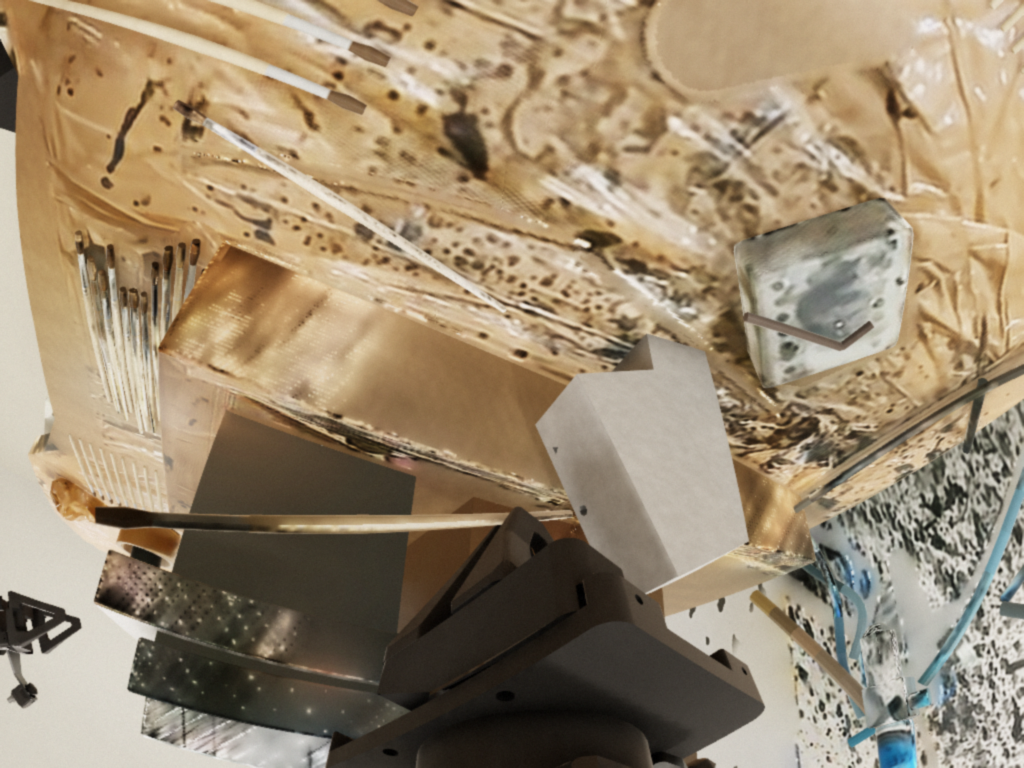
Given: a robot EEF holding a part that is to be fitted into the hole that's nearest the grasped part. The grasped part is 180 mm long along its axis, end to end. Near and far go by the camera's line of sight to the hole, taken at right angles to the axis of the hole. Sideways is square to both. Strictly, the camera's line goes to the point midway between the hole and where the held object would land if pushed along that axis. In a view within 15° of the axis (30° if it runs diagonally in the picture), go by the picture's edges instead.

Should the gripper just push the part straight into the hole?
Not yet. Tilt the part's tail end 6.2° toward the bottom of the picture and 14.5° further from the camera, pivoting on its leading end. Then slide it straight in.
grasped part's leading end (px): (571, 513)
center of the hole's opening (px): (583, 510)
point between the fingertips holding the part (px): (520, 523)
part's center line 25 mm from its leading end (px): (532, 516)
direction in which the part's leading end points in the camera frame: [0.71, 0.13, 0.69]
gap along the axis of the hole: 7.3 mm
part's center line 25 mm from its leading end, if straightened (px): (523, 525)
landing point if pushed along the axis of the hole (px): (583, 510)
